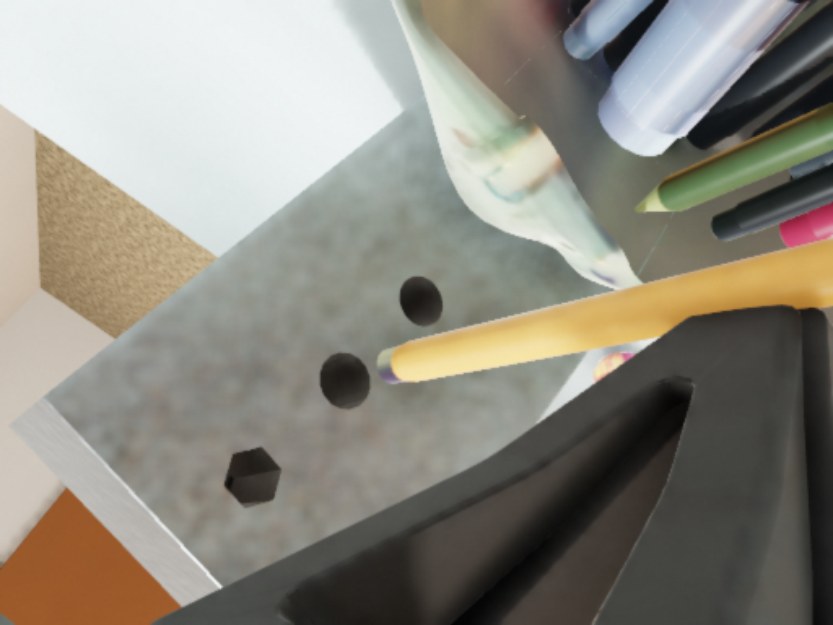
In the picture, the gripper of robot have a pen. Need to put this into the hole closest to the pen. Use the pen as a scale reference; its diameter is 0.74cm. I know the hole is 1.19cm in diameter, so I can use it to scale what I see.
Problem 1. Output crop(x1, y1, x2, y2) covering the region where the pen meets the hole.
crop(260, 240, 520, 500)
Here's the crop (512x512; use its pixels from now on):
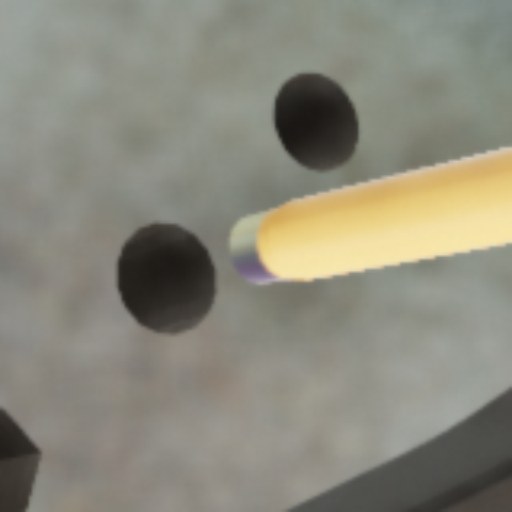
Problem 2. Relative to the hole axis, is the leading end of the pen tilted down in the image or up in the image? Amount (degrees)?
4° up
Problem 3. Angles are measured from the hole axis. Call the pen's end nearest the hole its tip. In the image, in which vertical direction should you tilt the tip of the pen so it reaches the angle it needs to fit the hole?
Down
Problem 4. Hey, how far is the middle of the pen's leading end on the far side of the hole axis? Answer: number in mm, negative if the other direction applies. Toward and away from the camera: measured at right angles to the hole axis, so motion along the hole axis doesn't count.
-0.8
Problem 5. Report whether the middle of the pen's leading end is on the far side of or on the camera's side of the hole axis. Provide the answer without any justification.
camera's side
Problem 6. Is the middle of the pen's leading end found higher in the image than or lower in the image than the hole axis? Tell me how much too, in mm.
0.1 mm lower
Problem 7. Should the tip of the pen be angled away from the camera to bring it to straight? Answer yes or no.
yes
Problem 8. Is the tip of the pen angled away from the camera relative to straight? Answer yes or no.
no
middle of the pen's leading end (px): (249, 250)
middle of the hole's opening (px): (167, 278)
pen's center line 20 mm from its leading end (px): (387, 221)
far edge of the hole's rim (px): (213, 262)
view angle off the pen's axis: 38°
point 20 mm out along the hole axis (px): (268, 243)
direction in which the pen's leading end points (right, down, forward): [-0.63, 0.18, 0.76]
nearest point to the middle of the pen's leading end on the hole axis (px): (255, 247)
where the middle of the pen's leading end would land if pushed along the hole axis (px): (161, 281)
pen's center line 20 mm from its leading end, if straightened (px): (370, 208)
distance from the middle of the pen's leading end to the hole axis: 0.8 mm
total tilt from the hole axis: 6°
